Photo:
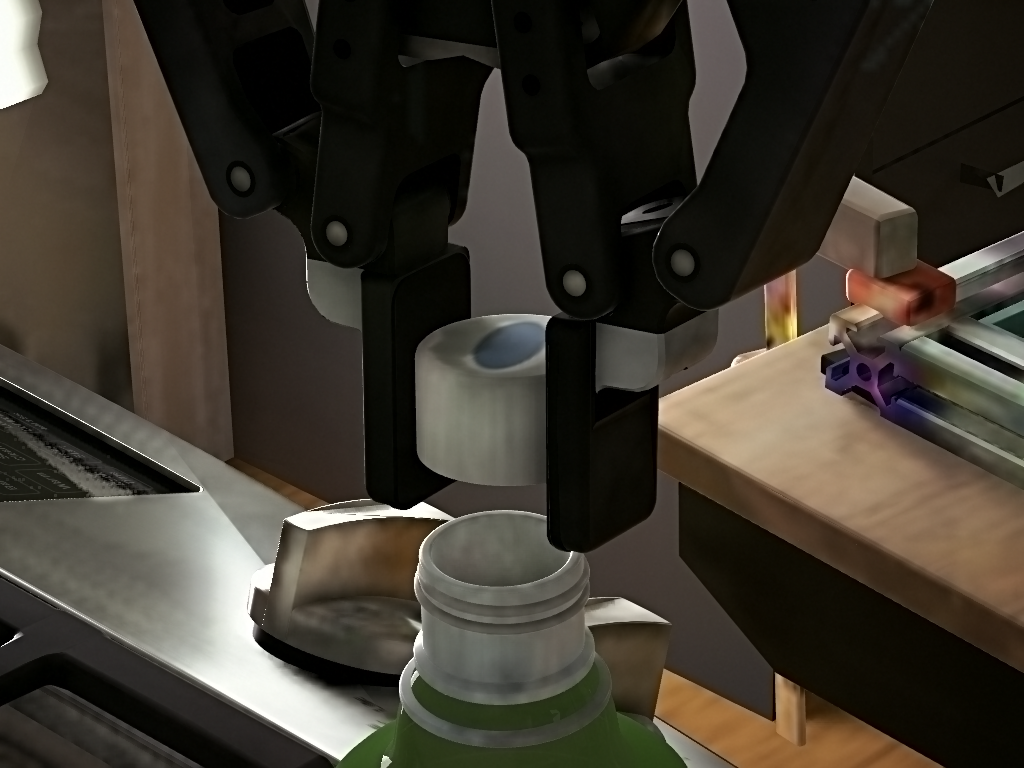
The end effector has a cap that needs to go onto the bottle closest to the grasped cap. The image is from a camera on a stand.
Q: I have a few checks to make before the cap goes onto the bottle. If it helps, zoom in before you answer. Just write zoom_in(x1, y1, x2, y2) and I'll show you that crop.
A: zoom_in(370, 240, 760, 630)
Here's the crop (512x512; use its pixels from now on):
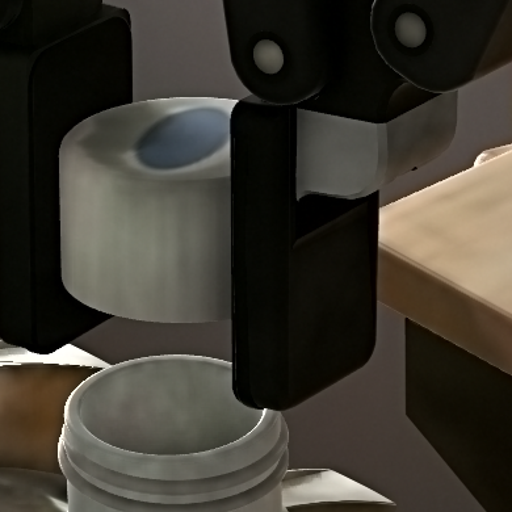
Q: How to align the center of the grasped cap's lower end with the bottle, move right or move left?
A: left
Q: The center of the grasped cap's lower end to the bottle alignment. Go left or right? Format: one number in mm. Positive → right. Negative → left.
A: -2
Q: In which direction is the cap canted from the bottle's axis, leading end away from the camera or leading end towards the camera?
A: towards
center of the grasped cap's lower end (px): (189, 273)
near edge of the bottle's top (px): (173, 462)
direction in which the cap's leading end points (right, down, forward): [0.03, 0.93, 0.37]
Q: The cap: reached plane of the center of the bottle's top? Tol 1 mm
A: no
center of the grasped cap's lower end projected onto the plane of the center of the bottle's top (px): (192, 404)
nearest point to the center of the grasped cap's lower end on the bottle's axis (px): (168, 274)
